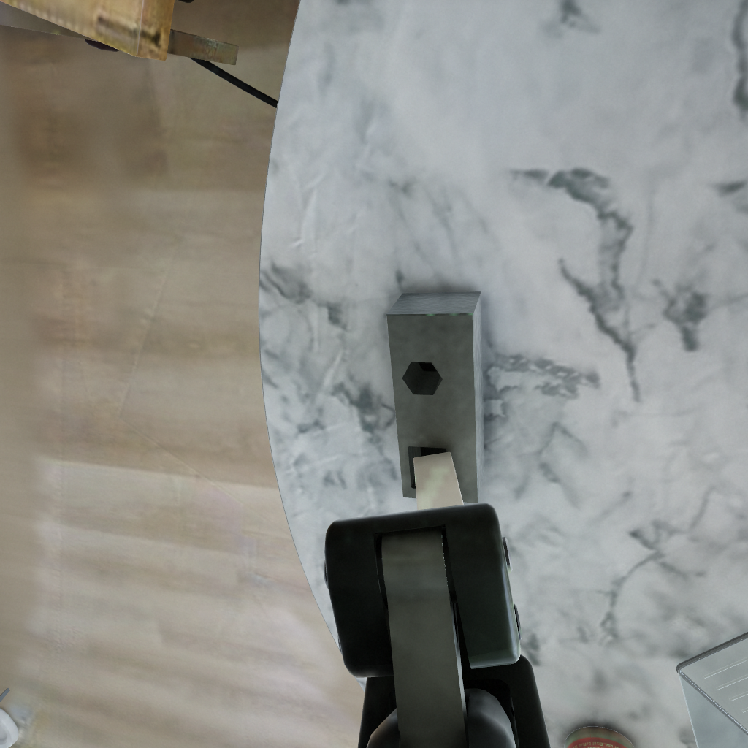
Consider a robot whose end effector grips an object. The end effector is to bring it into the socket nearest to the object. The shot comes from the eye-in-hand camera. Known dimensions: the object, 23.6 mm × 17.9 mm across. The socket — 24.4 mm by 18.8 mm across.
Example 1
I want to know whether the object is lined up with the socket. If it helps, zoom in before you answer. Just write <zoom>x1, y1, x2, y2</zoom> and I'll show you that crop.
<zoom>360, 420, 500, 560</zoom>
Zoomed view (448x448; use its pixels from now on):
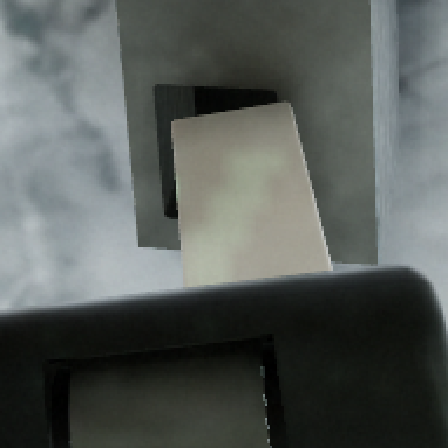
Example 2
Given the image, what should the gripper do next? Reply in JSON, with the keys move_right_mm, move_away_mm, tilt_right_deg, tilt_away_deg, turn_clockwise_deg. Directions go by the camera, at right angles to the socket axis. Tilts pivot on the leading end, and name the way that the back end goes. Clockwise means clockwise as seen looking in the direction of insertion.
{"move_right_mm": -4.6, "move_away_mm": 0.0, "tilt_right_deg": -9, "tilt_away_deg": 15, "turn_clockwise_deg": 7}
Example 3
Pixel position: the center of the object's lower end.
(243, 182)
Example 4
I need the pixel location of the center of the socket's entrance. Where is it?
(219, 155)
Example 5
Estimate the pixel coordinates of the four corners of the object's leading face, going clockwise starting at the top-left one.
(170, 118), (289, 99), (314, 244), (197, 263)
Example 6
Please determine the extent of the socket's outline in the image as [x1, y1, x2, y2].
[152, 83, 284, 226]
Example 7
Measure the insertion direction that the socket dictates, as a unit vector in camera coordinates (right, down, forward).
[0.26, -0.40, 0.88]
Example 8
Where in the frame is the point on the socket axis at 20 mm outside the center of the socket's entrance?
(194, 232)
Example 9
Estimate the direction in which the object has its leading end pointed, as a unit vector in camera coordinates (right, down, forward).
[0.04, -0.21, 0.98]
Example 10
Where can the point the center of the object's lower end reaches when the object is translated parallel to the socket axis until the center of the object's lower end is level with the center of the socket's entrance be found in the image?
(248, 164)
